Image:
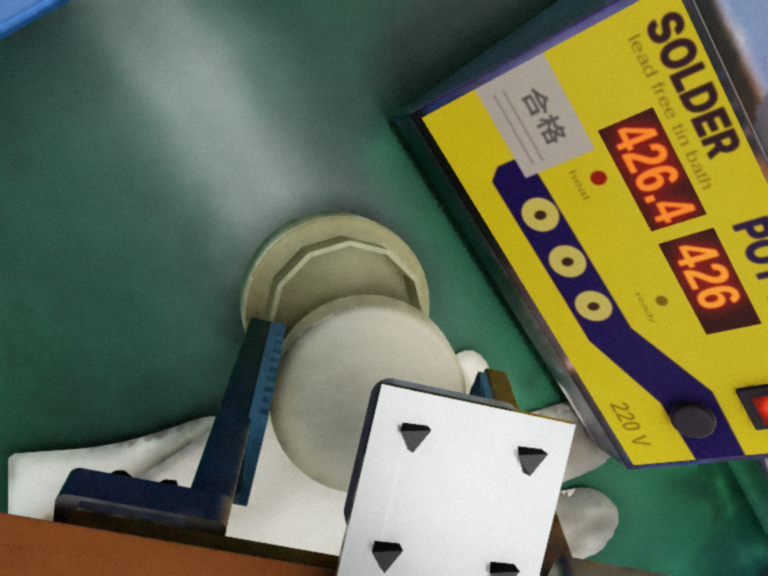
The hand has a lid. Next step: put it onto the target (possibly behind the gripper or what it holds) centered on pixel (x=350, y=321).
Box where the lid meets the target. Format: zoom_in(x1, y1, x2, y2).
zoom_in(190, 116, 650, 576)
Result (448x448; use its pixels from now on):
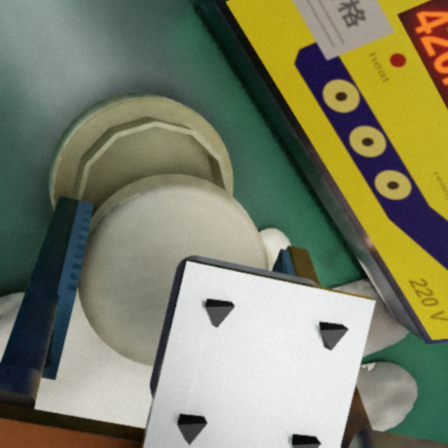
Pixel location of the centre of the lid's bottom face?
(170, 261)
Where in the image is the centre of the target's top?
(155, 200)
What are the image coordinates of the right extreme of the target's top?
(231, 196)
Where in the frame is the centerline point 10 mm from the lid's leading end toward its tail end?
(173, 273)
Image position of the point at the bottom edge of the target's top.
(156, 275)
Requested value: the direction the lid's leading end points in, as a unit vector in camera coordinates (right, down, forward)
[-0.10, -0.19, 0.98]
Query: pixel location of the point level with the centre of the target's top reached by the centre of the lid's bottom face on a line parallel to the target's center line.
(165, 255)
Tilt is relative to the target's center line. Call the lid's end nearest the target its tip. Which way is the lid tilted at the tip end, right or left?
Right
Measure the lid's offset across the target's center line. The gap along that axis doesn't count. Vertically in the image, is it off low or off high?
Low
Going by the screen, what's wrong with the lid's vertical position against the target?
It's low
